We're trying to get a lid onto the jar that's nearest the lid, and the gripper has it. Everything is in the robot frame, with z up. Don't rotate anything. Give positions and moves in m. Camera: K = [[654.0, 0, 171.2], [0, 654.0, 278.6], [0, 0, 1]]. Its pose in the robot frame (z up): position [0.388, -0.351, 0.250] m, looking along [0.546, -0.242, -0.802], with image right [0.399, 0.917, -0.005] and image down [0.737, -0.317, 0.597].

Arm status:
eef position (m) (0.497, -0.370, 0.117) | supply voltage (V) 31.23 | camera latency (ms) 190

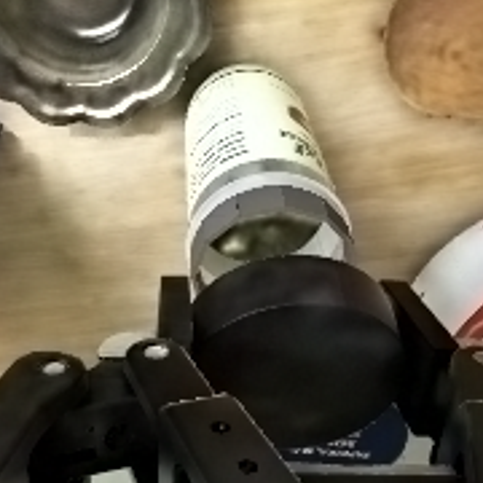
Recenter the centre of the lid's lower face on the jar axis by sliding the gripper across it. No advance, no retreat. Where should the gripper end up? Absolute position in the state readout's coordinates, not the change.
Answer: (0.497, -0.370, 0.117)
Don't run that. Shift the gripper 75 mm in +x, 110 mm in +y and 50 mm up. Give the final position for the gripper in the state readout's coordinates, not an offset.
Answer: (0.572, -0.260, 0.167)
